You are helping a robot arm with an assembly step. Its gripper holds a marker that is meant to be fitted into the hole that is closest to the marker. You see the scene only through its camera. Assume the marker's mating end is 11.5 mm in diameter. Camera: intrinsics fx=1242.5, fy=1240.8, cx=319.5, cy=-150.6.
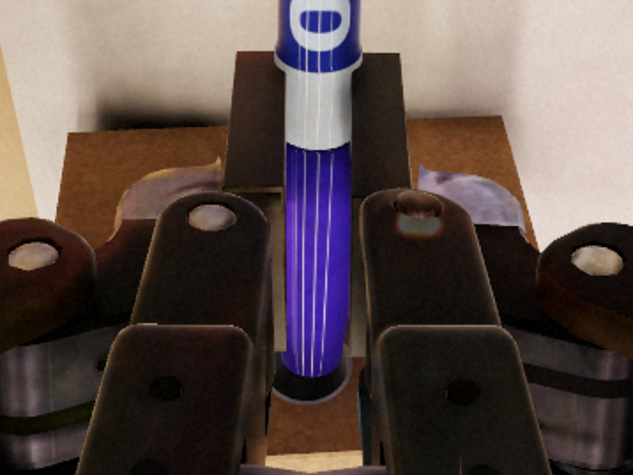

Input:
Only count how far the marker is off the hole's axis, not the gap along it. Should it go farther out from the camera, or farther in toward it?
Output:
Farther in toward the camera, 0.8 mm.
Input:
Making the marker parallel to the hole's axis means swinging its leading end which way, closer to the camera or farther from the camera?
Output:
Farther
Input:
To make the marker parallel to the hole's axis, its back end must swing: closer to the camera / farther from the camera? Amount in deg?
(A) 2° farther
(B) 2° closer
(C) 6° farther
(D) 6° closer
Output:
D
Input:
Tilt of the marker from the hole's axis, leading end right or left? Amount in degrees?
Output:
1° left
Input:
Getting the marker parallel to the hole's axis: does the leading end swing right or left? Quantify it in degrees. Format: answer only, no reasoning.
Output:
1° right
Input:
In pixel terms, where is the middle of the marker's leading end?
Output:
(311, 352)
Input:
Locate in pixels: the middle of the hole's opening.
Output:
(306, 363)
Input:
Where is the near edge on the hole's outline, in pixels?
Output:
(305, 401)
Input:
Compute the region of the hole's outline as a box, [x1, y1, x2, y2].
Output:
[264, 328, 348, 400]
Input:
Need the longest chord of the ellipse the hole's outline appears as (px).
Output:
84
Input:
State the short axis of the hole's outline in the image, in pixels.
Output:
72
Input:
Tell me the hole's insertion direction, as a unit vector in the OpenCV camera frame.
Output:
[-0.01, 0.86, 0.51]
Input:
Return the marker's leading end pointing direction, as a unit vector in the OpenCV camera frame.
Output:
[-0.02, 0.91, 0.42]
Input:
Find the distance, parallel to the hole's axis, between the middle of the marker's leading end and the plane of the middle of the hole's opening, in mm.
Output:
1.5 mm
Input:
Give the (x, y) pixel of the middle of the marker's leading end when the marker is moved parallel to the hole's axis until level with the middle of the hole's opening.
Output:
(311, 358)
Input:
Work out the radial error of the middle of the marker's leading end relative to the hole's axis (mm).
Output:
1.1
